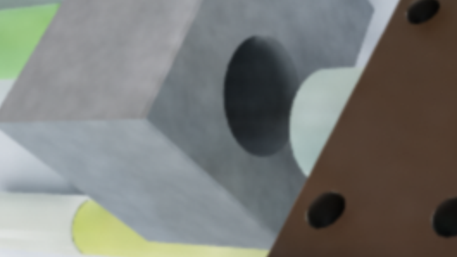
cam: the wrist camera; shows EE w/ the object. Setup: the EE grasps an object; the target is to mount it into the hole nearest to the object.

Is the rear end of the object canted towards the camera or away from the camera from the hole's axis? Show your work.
If it were straight, the object would be seen about 55° from end-on
It's seen about 52° from end-on
Its rear end leans 55 - 52 = 3° towards the camera, so its leading end points away from the camera
Answer: Towards
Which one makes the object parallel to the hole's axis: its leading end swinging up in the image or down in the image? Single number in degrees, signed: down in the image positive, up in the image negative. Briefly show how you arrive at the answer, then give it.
Leading end at (326, 127)
10 mm back along its center line: (388, 126)
If it were straight, that would be at (391, 126)
The difference has a component of 0.3 px down in the image
At about 8.03 px/mm, that's 0.3 / 8.03 = 0.0 mm
Its rear end leans asin(0.0 / 10) = 0° that way
Answer: 0
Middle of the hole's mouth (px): (263, 95)
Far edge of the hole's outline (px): (300, 95)
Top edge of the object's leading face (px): (325, 69)
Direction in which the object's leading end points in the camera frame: [-0.82, 0.08, 0.57]
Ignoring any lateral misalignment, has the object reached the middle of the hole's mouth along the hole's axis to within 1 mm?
No
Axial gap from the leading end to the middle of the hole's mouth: 10.2 mm
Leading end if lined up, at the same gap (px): (325, 92)
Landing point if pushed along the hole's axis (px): (264, 128)
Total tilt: 4°
